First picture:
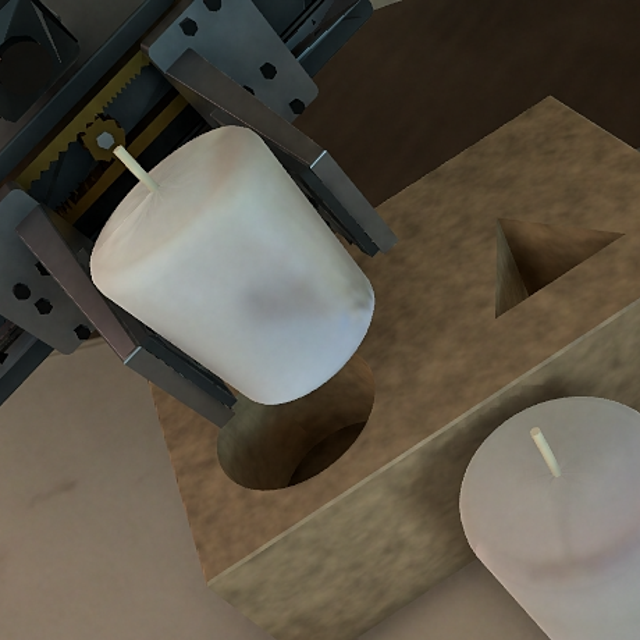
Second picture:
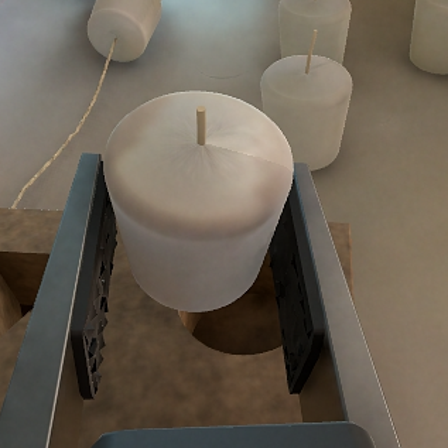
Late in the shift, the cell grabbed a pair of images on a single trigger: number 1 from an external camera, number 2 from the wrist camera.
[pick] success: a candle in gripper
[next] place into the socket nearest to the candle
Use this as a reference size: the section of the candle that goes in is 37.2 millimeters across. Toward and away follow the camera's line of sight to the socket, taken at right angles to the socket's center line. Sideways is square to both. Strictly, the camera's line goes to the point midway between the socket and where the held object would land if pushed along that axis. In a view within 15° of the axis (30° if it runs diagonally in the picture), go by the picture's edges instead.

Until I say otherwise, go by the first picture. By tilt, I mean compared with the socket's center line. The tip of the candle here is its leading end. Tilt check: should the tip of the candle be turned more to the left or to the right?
left

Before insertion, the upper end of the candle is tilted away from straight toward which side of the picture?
Left

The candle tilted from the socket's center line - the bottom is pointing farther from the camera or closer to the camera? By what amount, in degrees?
closer, 7 degrees

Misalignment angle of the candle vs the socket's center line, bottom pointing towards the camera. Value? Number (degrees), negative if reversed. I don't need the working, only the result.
7
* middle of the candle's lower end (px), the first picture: (310, 339)
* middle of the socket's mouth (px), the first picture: (294, 414)
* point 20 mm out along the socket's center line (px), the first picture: (244, 354)
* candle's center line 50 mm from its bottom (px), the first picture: (117, 152)
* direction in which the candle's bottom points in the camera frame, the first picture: [0.52, 0.56, 0.64]
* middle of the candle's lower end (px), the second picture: (196, 254)
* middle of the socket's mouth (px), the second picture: (245, 291)
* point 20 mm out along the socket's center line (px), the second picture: (242, 245)
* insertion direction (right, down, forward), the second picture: [0.03, 0.69, 0.72]
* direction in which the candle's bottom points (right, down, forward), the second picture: [-0.12, 0.60, 0.79]
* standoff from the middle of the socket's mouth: 14.8 mm
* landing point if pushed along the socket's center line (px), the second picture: (202, 287)
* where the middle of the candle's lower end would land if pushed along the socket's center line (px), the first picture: (342, 384)

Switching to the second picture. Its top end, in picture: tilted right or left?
right

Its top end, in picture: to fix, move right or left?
left
